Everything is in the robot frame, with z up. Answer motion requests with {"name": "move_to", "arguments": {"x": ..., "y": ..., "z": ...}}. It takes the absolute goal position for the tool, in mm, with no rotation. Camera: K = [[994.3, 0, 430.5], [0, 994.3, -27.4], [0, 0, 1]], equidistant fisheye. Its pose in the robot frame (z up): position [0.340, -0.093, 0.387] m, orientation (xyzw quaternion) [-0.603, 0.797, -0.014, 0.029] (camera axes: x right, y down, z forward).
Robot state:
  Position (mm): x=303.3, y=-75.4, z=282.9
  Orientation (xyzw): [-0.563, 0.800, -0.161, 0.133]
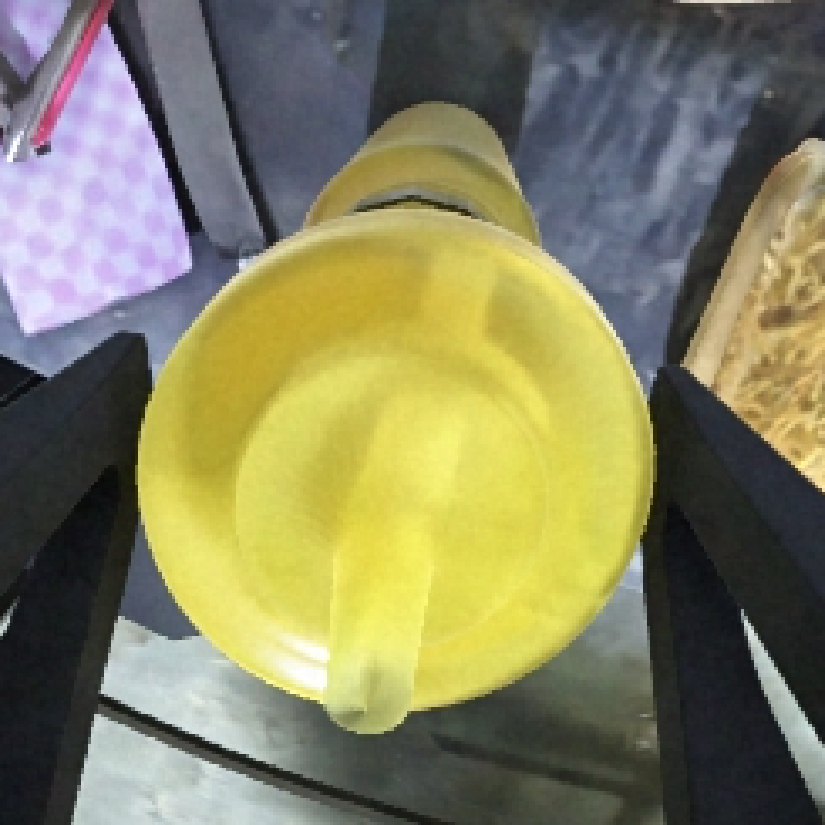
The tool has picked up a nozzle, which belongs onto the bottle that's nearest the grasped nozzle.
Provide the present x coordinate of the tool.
303.3 mm
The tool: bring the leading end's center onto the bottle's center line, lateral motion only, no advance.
{"name": "move_to", "arguments": {"x": 290.5, "y": -68.0, "z": 282.9}}
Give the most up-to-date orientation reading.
[-0.563, 0.800, -0.161, 0.133]
